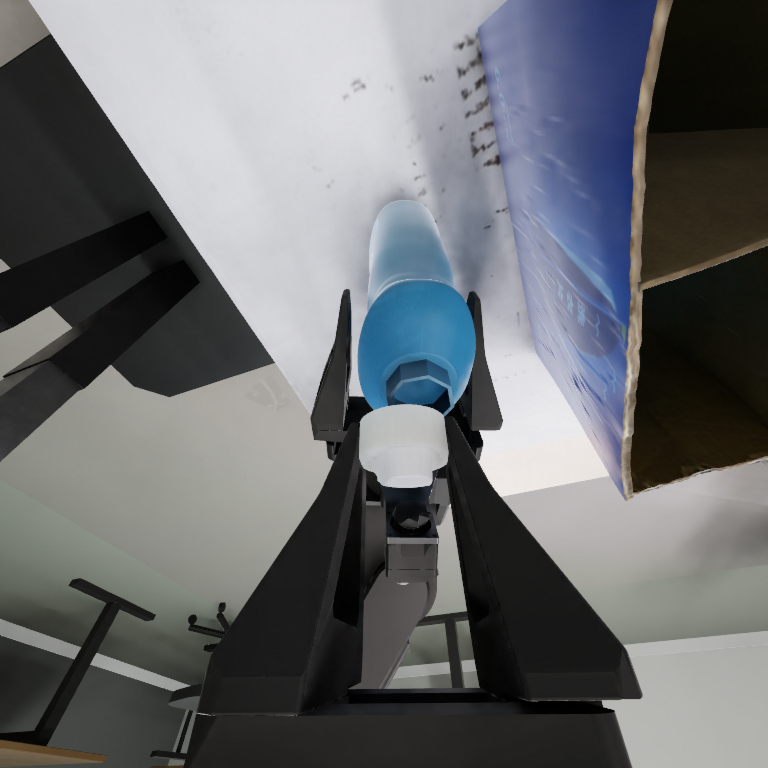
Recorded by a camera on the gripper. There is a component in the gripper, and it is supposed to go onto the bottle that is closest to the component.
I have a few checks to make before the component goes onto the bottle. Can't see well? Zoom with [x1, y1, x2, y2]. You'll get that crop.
[300, 340, 470, 510]
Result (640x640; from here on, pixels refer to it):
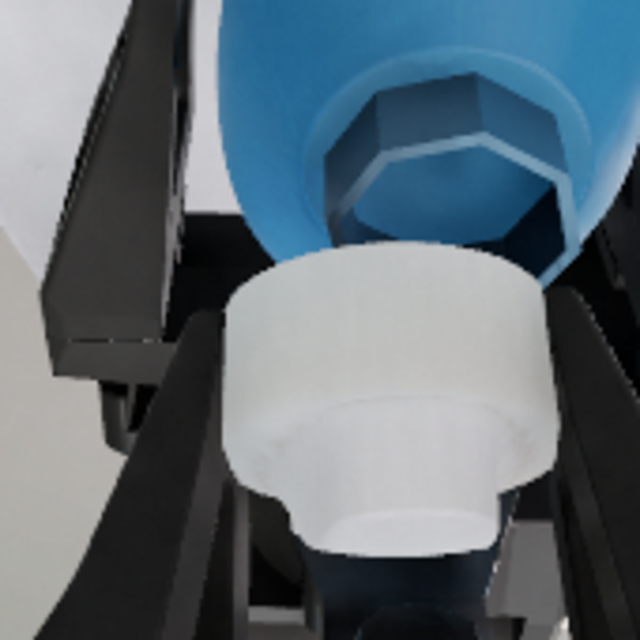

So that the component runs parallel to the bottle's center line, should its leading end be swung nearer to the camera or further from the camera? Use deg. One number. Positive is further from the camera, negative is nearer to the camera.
20

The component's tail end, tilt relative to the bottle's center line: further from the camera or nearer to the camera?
Further

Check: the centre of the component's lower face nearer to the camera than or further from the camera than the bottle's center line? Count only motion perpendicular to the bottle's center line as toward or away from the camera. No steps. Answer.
Further

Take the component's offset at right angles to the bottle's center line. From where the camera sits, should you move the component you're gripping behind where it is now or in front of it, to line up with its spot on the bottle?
In front

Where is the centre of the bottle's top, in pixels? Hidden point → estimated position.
(453, 236)

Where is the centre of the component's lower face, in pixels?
(385, 318)

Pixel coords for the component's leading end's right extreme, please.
(548, 308)

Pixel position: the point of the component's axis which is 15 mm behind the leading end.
(393, 467)

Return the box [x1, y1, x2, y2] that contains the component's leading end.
[224, 242, 546, 380]

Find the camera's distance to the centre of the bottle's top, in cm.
13.4 cm

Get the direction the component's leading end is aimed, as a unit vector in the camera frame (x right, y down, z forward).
[-0.02, -0.85, 0.52]

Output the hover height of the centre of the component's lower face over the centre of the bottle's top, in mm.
8.8

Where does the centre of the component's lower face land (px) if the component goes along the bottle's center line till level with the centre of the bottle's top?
(382, 257)
